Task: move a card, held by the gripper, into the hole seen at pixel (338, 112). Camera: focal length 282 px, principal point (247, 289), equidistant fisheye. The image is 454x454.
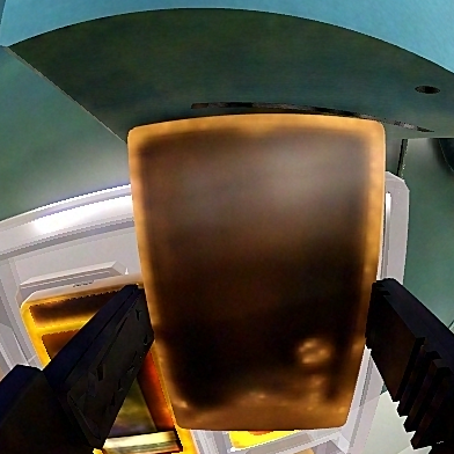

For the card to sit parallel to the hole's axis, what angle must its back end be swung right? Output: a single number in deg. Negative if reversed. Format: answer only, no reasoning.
1
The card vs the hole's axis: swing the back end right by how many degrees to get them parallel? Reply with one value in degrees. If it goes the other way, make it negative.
1
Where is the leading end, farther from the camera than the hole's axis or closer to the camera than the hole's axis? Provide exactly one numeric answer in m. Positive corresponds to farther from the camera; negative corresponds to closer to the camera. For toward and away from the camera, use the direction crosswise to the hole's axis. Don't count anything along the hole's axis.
-0.006
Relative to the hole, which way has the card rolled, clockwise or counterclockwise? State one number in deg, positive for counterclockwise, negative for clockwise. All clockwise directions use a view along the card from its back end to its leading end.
17
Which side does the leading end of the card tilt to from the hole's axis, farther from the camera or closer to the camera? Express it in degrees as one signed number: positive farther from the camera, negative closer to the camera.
1
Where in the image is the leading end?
(255, 114)
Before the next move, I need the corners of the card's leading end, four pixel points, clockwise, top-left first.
(128, 128), (383, 121), (380, 123), (131, 129)
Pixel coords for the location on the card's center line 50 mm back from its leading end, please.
(260, 333)
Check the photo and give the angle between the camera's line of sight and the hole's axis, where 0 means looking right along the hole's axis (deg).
77 deg
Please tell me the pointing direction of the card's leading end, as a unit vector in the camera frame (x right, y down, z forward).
[-0.03, -0.92, -0.39]
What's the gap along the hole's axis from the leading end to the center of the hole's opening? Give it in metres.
0.002 m
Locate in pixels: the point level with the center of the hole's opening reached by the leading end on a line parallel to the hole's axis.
(255, 107)
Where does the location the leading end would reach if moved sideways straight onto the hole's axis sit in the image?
(338, 118)
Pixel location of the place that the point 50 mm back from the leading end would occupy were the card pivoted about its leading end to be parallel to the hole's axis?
(264, 332)
